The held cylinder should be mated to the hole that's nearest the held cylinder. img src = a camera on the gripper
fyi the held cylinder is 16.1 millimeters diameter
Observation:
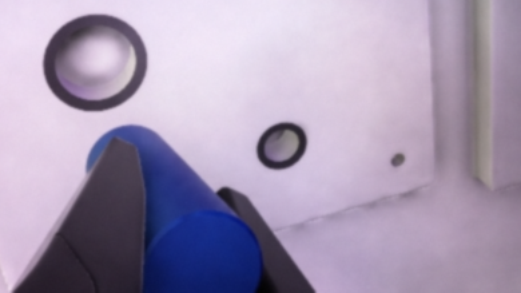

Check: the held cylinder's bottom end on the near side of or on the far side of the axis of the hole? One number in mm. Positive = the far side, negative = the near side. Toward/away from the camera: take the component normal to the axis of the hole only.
9.8
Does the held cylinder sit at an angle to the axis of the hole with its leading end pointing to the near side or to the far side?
far side
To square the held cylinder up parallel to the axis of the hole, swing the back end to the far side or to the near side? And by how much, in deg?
far side, 12°
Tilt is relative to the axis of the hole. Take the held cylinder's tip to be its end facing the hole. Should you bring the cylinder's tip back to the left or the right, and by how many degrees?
The right, 6°
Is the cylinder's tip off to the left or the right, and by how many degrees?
The left, 6°
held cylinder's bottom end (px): [129, 166]
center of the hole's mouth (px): [96, 64]
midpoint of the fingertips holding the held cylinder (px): [152, 185]
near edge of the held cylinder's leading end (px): [115, 127]
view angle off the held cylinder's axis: 19°
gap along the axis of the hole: 28.5 mm
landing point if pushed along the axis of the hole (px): [108, 104]
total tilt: 13°
